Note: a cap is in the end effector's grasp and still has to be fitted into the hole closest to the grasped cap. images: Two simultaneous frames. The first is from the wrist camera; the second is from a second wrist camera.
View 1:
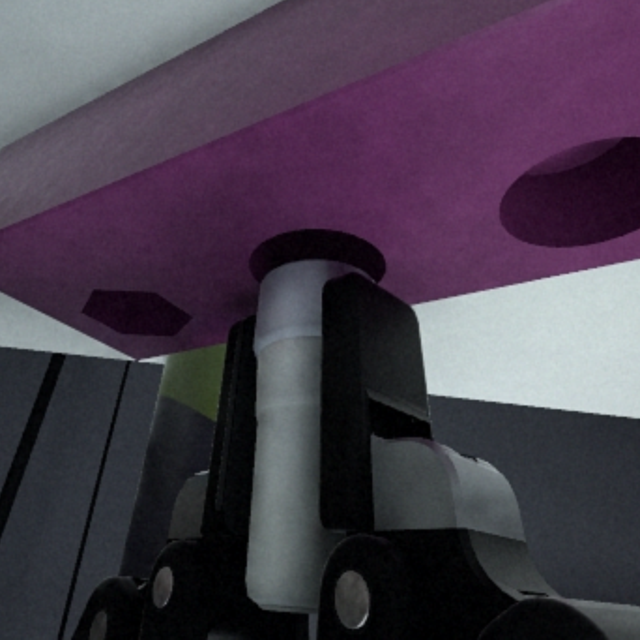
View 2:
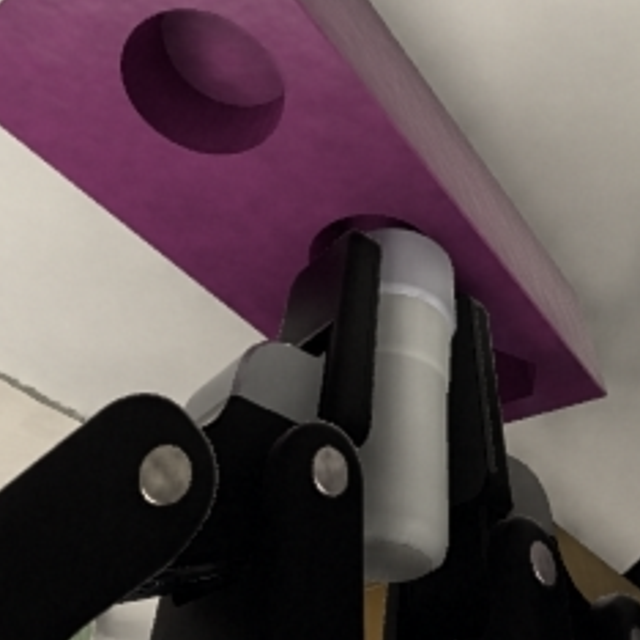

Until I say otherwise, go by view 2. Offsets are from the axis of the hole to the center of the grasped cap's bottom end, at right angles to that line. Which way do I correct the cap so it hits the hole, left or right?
left
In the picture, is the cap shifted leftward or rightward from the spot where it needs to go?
It's shifted rightward.
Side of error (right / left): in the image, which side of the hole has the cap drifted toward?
Right
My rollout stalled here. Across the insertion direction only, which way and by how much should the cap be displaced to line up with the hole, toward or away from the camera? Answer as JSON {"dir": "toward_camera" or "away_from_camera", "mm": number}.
{"dir": "away_from_camera", "mm": 1.2}
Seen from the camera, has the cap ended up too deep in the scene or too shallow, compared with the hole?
Too shallow
